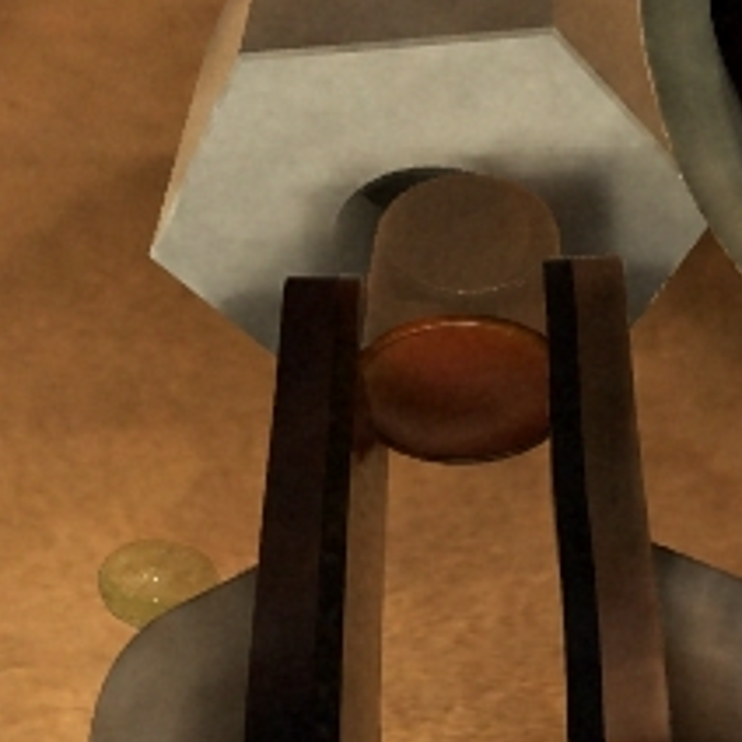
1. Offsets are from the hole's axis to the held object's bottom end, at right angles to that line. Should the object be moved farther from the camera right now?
Yes
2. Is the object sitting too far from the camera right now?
No
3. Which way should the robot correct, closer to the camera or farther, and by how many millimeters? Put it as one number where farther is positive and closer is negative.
+2.5 mm
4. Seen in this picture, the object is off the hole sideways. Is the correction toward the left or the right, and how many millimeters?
Toward the left, 3.6 mm
